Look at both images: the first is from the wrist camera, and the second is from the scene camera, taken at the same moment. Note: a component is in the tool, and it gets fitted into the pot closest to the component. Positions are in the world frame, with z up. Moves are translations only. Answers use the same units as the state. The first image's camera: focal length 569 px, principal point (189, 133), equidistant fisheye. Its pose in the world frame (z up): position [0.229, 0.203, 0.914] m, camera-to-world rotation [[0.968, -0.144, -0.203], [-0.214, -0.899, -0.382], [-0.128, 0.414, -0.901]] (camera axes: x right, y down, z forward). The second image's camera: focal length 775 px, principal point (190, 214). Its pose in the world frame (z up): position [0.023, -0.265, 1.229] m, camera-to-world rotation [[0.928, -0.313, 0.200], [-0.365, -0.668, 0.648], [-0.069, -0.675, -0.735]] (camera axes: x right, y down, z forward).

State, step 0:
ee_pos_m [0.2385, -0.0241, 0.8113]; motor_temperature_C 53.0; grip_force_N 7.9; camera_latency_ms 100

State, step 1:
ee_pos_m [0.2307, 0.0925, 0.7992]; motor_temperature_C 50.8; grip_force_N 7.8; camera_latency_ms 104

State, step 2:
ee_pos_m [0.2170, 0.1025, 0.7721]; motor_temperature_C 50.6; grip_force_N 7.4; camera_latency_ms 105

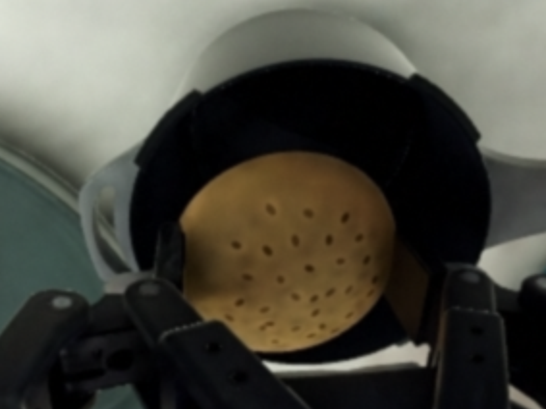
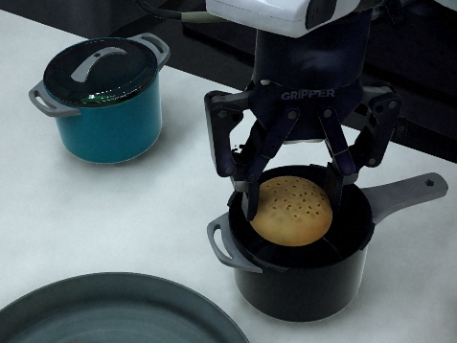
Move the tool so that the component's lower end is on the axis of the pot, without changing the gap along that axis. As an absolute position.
[0.2261, 0.1025, 0.7721]
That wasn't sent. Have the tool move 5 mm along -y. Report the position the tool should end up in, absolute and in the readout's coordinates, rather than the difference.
[0.2170, 0.0975, 0.7721]
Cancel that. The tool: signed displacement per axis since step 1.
[-0.0137, 0.0100, -0.0271]
